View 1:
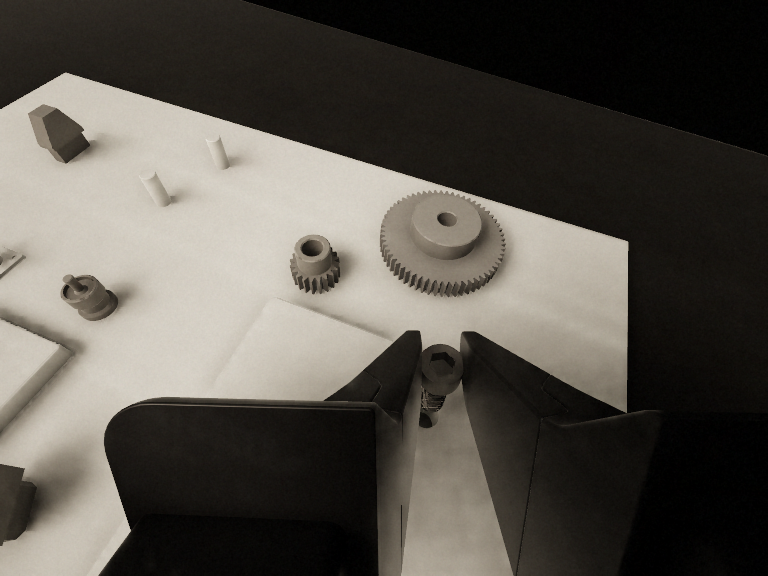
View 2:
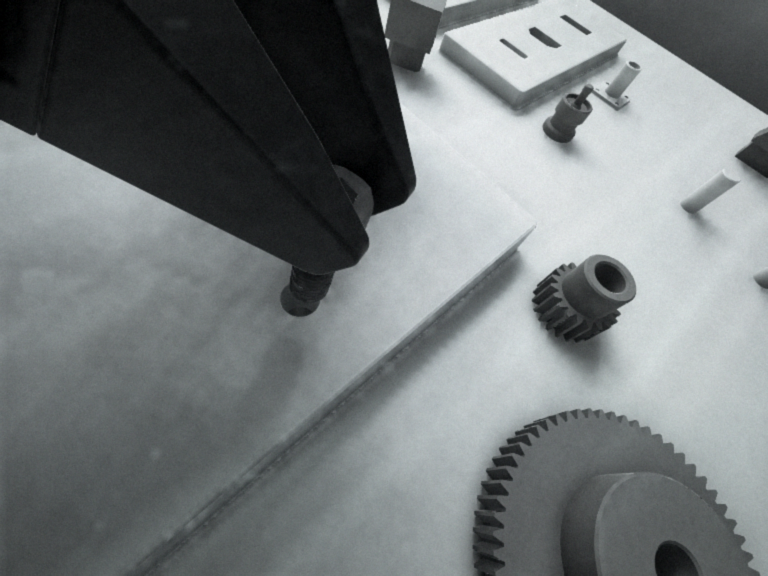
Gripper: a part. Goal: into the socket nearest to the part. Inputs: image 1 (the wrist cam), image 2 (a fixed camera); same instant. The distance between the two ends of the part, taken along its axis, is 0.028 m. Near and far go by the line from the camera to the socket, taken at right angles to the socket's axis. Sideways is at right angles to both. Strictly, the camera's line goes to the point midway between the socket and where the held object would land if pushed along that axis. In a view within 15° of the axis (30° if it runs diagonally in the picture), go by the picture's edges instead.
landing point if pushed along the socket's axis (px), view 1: (427, 407)
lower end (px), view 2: (309, 286)
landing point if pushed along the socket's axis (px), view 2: (307, 305)
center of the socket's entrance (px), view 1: (425, 414)
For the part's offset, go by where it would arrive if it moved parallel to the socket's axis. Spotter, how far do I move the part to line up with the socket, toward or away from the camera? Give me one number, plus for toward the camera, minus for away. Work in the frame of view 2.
-1.6 mm
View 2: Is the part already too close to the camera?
Yes
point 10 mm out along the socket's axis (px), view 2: (300, 276)
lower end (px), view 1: (431, 400)
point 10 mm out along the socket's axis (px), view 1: (430, 406)
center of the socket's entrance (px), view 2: (300, 298)
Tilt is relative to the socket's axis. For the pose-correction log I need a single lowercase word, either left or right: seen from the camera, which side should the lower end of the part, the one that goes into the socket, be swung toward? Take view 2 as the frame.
right
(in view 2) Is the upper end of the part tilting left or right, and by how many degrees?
Right, 5 degrees
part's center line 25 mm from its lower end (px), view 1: (440, 368)
